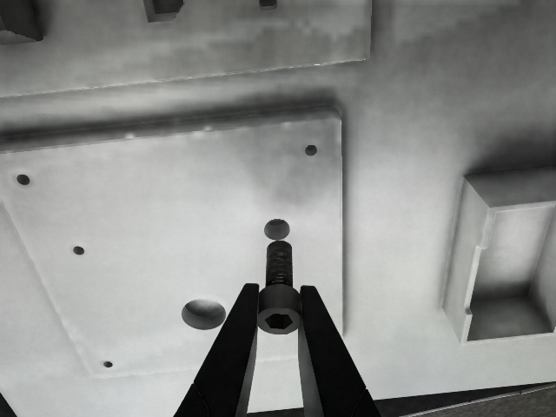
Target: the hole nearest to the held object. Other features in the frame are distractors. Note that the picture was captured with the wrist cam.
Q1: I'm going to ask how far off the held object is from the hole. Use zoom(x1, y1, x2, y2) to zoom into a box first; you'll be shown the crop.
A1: zoom(180, 170, 340, 330)
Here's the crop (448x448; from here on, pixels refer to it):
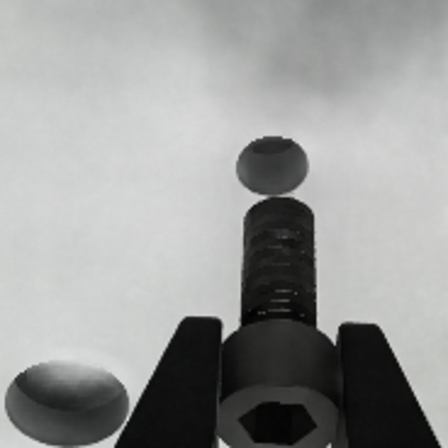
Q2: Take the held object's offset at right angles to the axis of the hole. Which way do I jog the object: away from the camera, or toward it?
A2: away
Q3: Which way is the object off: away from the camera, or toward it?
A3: toward
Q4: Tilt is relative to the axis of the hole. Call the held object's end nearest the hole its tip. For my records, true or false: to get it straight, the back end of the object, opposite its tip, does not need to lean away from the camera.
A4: True
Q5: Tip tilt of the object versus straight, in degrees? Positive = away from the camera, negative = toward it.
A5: -6°
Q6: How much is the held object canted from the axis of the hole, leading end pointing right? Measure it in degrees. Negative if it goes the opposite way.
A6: 4
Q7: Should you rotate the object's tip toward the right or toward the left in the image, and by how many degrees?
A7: Toward the left, 4°
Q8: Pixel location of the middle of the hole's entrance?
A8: (272, 167)
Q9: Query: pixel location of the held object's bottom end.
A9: (279, 219)
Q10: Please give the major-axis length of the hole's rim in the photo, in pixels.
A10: 71
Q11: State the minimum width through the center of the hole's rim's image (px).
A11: 57
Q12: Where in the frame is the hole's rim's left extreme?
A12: (236, 170)
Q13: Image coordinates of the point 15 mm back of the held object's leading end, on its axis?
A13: (278, 319)
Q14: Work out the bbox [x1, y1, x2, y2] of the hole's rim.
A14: [236, 137, 308, 195]
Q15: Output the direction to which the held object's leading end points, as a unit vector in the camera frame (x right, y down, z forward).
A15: [0.01, -0.64, 0.77]
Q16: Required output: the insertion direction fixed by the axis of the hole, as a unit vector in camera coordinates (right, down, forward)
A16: [-0.06, -0.55, 0.83]
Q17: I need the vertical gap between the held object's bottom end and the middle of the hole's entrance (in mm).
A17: 12.9
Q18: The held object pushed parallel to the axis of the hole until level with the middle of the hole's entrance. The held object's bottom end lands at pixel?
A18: (272, 154)
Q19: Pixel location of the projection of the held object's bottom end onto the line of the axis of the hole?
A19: (278, 232)
